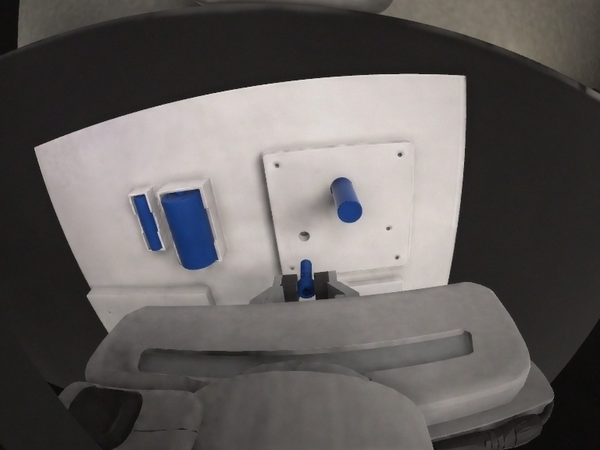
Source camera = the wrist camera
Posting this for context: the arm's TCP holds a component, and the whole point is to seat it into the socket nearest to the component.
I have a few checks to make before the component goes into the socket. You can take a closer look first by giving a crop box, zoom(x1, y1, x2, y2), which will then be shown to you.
zoom(270, 200, 370, 300)
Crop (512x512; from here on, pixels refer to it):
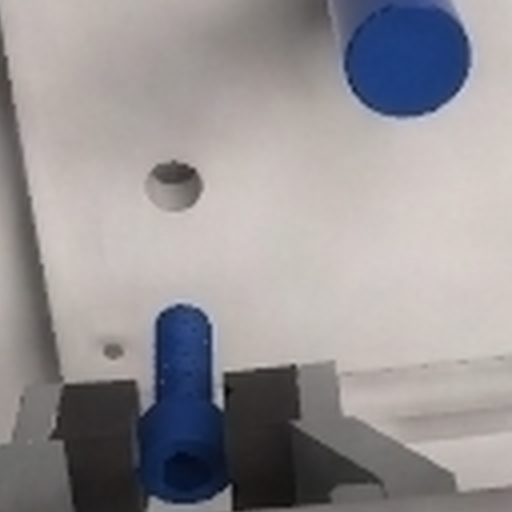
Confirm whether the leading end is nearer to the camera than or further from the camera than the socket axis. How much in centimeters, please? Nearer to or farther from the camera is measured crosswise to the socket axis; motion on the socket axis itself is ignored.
0.33 cm further
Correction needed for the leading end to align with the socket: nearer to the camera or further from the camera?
nearer
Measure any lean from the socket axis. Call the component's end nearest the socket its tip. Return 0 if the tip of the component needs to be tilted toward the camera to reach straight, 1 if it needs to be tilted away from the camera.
1
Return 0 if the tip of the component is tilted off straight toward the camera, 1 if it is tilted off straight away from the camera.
0
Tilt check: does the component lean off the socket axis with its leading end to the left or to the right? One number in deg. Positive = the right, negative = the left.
0
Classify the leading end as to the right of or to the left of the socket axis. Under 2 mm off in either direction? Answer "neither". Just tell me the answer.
neither
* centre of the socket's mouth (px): (173, 187)
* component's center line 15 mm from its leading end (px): (184, 401)
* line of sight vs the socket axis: 30 degrees
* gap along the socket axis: 3.28 cm
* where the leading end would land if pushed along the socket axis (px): (180, 206)
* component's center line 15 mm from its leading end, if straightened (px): (183, 391)
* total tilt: 7 degrees
